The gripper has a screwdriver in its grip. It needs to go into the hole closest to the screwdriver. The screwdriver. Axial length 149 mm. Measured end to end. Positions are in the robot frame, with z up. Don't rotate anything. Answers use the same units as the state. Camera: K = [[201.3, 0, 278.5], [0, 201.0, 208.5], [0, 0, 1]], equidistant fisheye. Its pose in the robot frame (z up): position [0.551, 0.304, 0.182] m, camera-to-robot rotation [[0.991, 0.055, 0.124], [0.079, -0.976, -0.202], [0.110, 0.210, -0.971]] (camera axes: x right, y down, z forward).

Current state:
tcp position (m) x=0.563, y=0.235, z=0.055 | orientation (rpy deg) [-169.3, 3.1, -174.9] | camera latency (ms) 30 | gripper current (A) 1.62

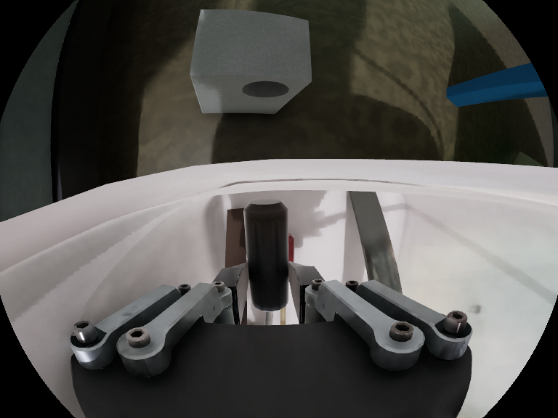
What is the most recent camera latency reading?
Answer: 30 ms
